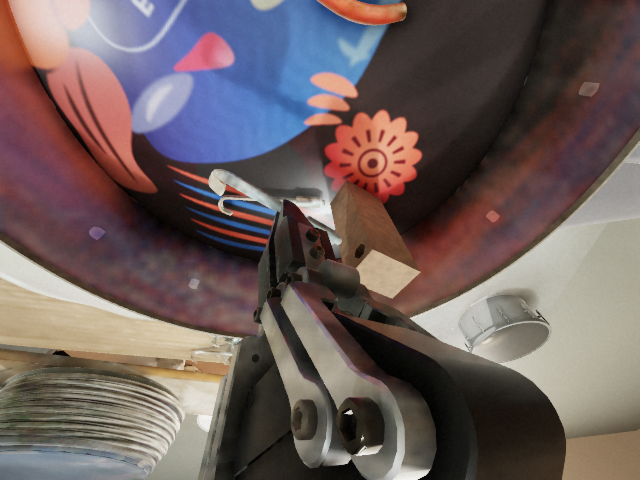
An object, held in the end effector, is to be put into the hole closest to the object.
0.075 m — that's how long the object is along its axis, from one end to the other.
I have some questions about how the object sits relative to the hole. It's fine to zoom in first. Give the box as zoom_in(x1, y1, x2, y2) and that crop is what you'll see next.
zoom_in(300, 210, 400, 310)
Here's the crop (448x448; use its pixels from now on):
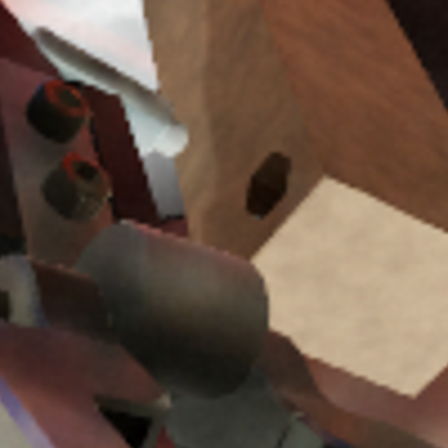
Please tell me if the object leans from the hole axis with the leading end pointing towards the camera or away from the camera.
Towards
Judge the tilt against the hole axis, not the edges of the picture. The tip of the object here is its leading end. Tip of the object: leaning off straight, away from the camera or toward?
Toward
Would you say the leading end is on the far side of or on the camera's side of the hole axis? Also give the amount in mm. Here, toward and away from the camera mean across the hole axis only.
Far side, 6.2 mm
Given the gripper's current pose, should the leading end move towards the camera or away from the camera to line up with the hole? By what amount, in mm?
Towards, 6.2 mm
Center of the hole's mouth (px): (267, 185)
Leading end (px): (182, 142)
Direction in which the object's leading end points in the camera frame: [0.85, 0.47, 0.22]
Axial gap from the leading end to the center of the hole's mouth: 10.2 mm
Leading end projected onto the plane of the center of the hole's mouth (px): (247, 172)
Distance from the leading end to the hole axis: 6.2 mm
